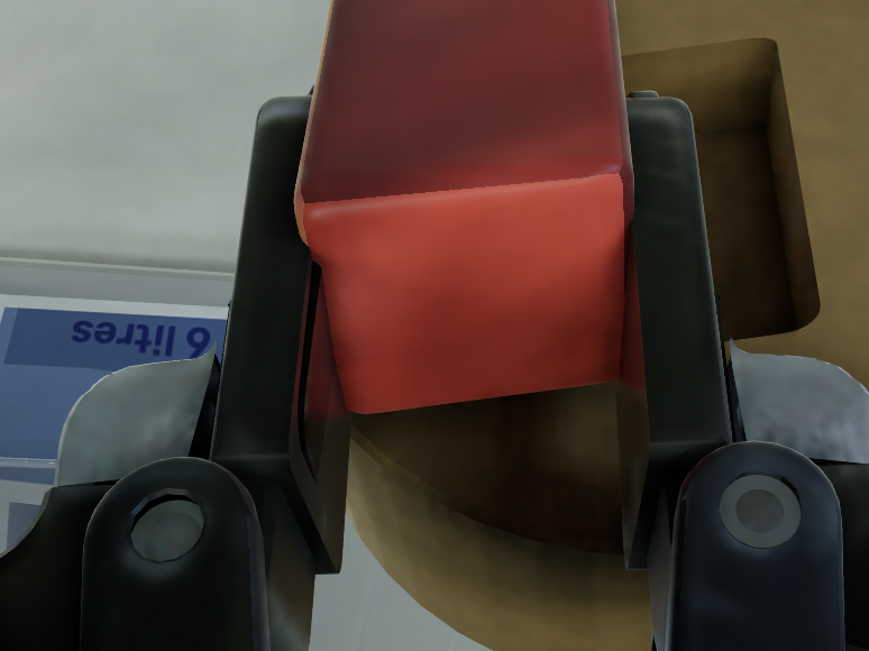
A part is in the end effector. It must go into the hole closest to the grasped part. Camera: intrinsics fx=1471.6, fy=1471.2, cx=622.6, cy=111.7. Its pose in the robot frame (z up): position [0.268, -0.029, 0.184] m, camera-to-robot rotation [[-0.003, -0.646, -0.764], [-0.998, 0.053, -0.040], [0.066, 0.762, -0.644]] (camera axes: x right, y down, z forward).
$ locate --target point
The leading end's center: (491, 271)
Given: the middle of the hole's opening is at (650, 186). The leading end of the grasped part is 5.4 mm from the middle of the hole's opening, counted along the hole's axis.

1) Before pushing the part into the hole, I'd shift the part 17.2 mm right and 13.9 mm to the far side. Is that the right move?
No. Swing the part's rear end 11.0° to the near side, pivoting on its leading end. Then make that move, and slide it straight in.
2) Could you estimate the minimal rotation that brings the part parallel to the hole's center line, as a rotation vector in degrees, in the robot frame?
[0, -11, 0]
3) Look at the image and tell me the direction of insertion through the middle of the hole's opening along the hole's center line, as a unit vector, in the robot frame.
[-1.00, 0.00, 0.00]
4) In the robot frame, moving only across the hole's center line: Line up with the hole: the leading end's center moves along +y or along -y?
-y
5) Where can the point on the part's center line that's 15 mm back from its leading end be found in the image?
(479, 159)
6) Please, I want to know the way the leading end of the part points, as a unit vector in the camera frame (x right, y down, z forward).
[0.02, 0.78, 0.63]
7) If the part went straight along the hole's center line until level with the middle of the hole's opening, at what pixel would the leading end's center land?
(495, 300)
